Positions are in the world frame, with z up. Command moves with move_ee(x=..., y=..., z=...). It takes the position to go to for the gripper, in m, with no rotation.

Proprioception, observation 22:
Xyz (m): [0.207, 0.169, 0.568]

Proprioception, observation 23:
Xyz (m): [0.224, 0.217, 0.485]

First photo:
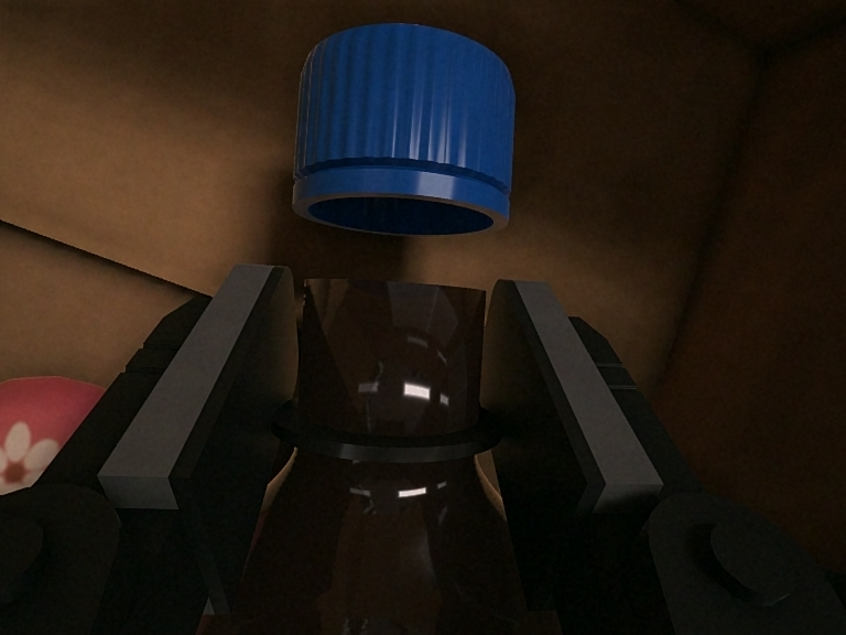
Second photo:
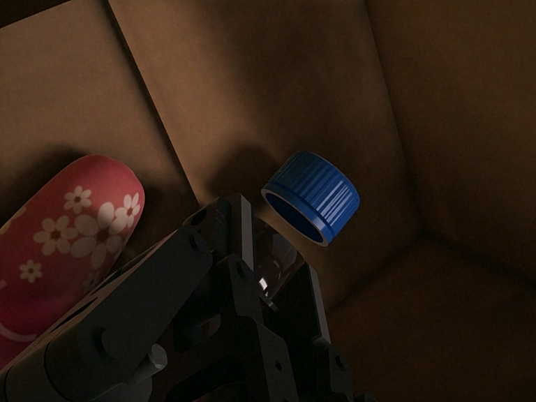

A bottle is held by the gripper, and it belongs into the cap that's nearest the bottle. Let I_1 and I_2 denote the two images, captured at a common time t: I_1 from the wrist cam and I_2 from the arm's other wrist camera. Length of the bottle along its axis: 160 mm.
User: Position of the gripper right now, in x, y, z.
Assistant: [0.224, 0.217, 0.485]

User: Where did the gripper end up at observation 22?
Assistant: [0.207, 0.169, 0.568]
